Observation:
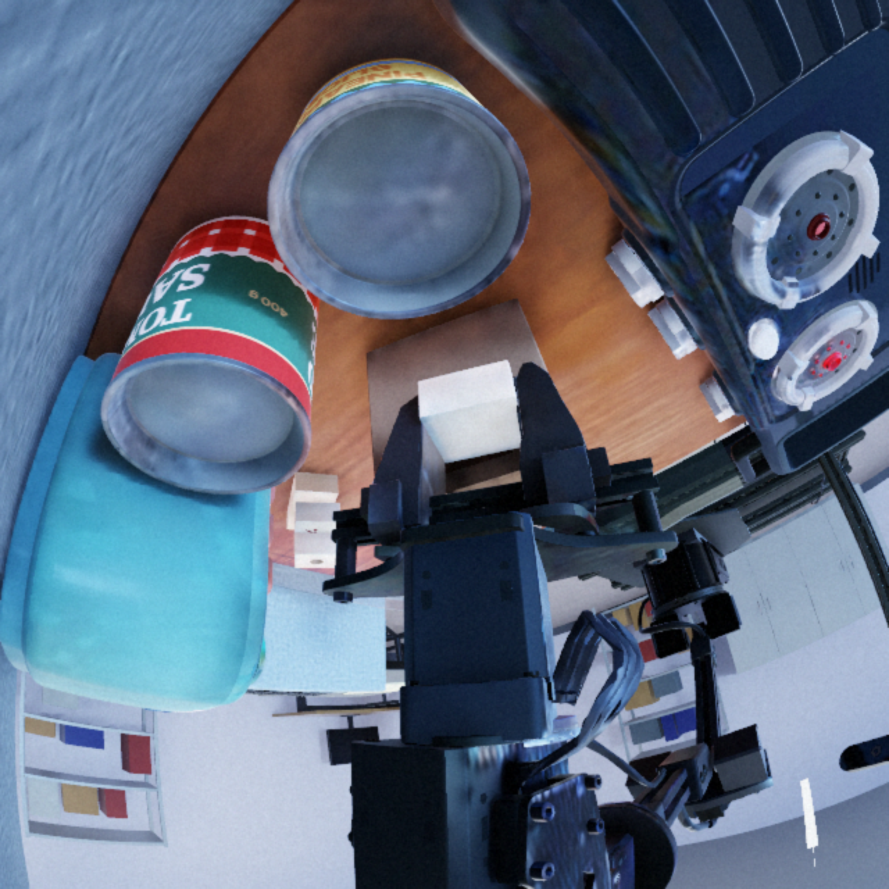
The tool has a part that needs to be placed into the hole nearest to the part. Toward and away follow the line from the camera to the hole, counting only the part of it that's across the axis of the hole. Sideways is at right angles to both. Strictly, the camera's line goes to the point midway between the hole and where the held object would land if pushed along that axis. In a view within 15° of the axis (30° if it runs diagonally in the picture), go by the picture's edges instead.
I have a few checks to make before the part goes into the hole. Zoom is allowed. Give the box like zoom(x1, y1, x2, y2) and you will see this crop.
zoom(370, 300, 620, 550)
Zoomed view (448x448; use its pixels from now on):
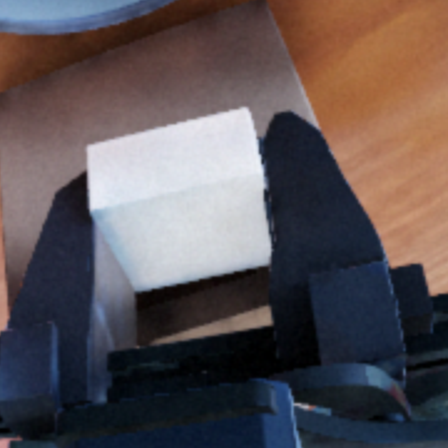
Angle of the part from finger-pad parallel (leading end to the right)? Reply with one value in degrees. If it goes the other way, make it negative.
0
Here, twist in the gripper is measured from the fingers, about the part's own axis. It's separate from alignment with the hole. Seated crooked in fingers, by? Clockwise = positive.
-2°
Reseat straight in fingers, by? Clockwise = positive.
+2°
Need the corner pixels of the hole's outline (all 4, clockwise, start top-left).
x=100, y=254, x=239, y=208, x=257, y=272, x=110, y=319
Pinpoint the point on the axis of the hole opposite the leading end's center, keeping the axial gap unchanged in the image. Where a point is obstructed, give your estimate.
x=172, y=258
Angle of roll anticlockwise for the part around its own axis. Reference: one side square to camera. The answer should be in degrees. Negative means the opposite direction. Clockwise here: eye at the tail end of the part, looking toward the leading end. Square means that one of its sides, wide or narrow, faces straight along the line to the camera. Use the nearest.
-11
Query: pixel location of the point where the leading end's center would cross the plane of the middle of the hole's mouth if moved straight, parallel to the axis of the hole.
x=207, y=251
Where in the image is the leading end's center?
x=205, y=246
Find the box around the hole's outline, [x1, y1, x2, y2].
[100, 208, 257, 319]
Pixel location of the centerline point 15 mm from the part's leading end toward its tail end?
x=188, y=204
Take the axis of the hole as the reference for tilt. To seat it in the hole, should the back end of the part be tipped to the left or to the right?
left
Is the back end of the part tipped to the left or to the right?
right
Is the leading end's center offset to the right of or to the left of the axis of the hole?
Right
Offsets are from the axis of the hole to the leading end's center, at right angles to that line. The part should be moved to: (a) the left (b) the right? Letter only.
a
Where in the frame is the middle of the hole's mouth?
x=175, y=263
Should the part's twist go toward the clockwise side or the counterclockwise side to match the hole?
counterclockwise
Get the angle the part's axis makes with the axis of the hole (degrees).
3°
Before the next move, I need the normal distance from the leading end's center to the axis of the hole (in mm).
7.1 mm
